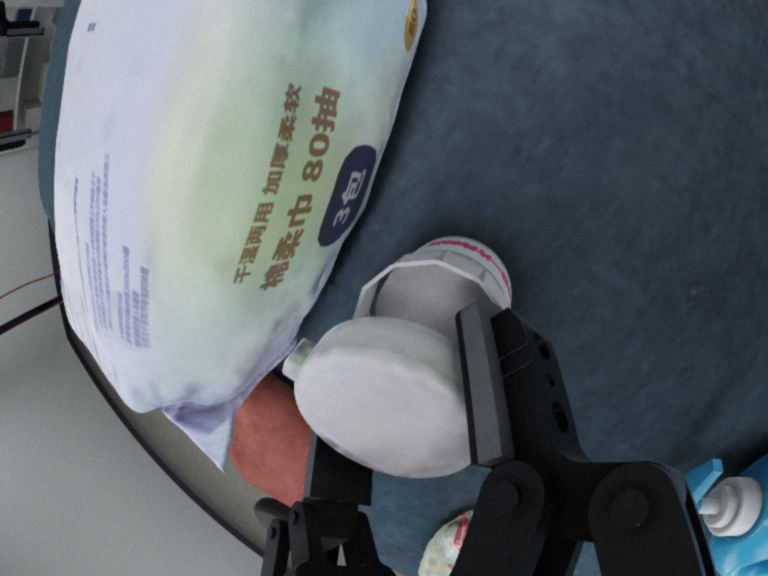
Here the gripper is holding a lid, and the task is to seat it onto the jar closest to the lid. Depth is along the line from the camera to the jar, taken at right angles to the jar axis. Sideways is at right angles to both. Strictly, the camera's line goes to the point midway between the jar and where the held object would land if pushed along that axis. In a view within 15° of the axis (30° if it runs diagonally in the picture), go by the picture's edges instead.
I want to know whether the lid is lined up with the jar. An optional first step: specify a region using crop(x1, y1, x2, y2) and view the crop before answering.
crop(270, 160, 620, 510)
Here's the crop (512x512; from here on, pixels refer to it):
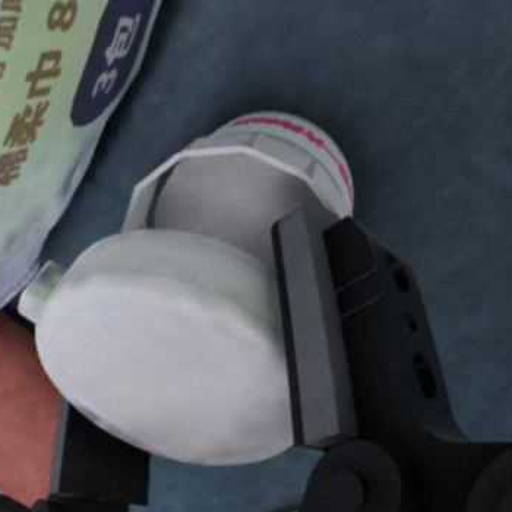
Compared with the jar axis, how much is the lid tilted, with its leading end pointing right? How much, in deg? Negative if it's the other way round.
-7
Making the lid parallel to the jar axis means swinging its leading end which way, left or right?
Right
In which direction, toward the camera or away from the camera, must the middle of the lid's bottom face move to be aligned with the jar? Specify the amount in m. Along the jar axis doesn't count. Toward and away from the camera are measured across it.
0.0103 m toward
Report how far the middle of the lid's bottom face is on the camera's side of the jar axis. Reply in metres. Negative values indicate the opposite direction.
-0.0103
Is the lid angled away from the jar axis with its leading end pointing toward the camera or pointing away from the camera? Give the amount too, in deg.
8 degrees toward
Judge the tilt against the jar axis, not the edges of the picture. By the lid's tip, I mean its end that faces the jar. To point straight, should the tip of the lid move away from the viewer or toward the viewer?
away
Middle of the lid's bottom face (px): x=187, y=338
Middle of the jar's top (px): x=230, y=264
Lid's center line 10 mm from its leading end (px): x=170, y=377
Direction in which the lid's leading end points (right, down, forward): [0.32, -0.50, 0.80]
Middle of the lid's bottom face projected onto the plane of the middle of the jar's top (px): x=211, y=298
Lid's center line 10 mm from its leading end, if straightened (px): x=167, y=370
